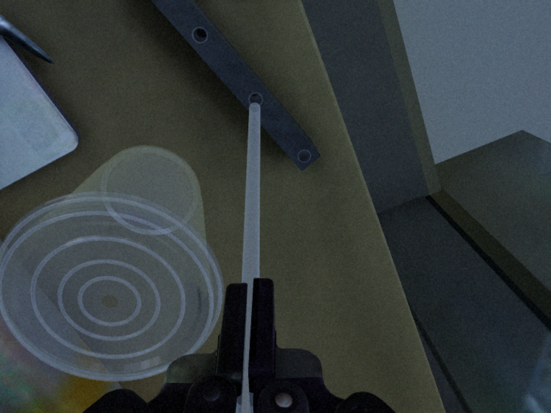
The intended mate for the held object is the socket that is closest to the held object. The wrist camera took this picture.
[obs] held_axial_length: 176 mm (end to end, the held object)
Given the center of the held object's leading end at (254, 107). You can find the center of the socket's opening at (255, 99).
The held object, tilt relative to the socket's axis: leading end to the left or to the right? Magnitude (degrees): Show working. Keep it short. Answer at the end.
Leading end at (254, 107)
50 mm back along its center line: (253, 159)
If it were straight, that would be at (260, 133)
The difference has a component of 7.3 px to the left
At about 2.22 px/mm, that's 7.3 / 2.22 = 3.3 mm
Its tail end leans asin(3.3 / 50) = 4° that way, so its leading end points to the right
So: 4 degrees right

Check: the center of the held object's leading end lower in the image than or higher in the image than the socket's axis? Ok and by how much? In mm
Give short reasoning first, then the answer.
Leading end at (254, 107), socket at (255, 99)
Gap along the axis ≈ 2.3 mm
Pushed straight in, it lands at (254, 106)
Its miss has a component of 6.8 px toward the bottom of the picture
Scale that way ≈ 1.84 px/mm
Offset = 6.8 / 1.84 = 3.7 mm
So: 3.7 mm lower

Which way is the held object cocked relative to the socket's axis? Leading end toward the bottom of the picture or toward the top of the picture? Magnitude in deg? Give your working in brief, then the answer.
Leading end at (254, 107)
50 mm back along its center line: (253, 159)
If it were straight, that would be at (260, 133)
The difference has a component of 26.1 px toward the bottom of the picture
At about 2.13 px/mm, that's 26.1 / 2.13 = 12.3 mm
Its tail end leans asin(12.3 / 50) = 14° that way, so its leading end points toward the top of the picture
So: 14 degrees up

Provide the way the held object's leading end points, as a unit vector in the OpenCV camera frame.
[-0.02, -0.64, 0.77]

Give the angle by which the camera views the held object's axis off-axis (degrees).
28

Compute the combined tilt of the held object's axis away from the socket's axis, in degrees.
15

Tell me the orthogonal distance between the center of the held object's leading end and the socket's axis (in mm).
3.8
